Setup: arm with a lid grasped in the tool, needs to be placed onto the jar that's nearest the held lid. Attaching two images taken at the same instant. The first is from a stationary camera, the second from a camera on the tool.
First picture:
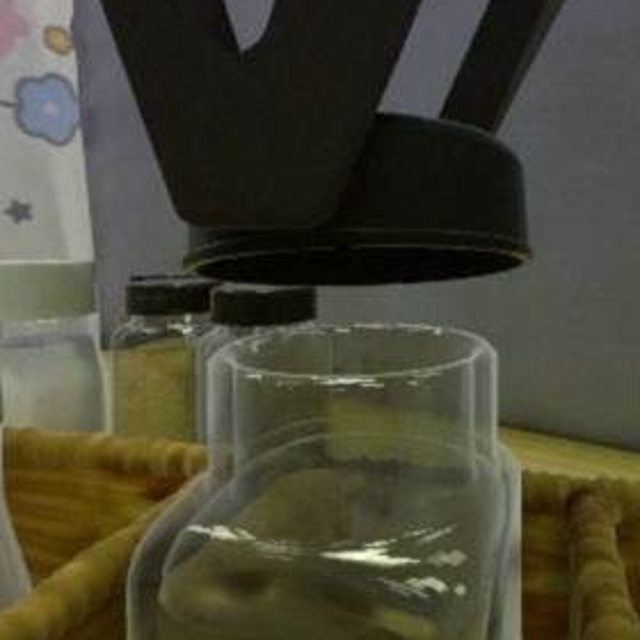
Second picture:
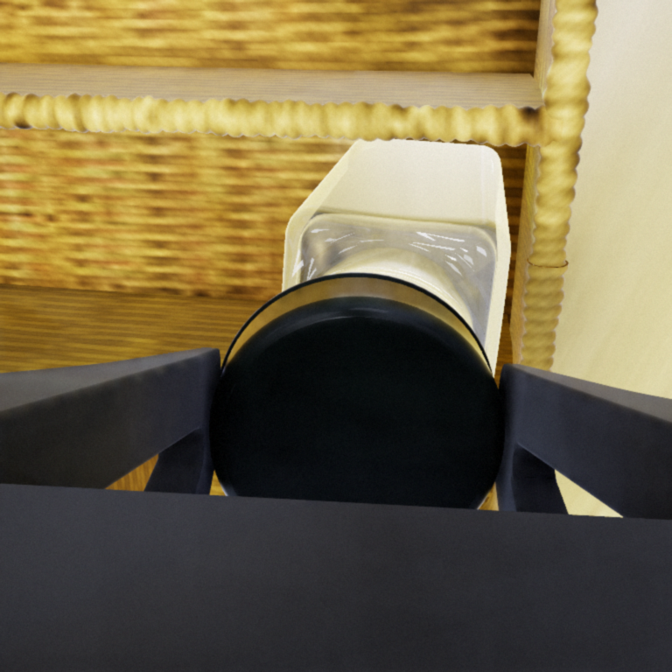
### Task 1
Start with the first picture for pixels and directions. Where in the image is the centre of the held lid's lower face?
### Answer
(365, 272)
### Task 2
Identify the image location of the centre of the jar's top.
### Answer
(357, 344)
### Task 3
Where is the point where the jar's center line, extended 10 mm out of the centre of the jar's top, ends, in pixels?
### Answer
(356, 270)
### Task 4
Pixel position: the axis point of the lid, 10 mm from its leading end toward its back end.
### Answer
(363, 198)
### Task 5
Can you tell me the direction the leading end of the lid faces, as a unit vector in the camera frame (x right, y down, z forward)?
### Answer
[0.04, 0.99, -0.16]
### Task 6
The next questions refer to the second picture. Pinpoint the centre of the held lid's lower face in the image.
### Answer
(355, 405)
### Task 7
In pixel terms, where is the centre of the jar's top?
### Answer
(376, 369)
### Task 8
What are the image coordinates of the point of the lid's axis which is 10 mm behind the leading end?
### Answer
(356, 434)
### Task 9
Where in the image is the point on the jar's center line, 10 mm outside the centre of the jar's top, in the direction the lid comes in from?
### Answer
(368, 396)
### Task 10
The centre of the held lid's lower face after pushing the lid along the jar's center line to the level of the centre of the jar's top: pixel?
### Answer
(364, 378)
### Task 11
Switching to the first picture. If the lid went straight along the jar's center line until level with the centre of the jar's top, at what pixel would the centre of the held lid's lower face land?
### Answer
(365, 347)
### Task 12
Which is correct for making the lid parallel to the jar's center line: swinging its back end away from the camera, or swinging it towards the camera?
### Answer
towards
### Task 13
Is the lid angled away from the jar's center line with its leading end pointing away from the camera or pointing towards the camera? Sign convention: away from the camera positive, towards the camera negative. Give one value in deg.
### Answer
-9.6
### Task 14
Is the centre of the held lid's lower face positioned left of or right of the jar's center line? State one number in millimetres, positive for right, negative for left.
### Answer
1.1
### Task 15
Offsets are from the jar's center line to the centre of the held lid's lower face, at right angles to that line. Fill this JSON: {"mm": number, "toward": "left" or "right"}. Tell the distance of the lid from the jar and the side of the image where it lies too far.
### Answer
{"mm": 1.1, "toward": "right"}
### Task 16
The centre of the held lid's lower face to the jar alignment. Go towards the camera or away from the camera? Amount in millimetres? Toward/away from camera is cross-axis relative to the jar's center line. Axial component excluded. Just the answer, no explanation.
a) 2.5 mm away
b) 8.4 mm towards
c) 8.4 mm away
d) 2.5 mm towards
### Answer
a
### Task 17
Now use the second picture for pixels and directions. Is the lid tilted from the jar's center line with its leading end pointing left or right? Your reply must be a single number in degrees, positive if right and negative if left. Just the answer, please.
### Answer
-7.6
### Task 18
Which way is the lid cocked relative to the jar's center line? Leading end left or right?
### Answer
left
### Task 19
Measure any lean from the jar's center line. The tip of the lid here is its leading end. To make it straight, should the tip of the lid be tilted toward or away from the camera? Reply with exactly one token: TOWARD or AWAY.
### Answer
TOWARD
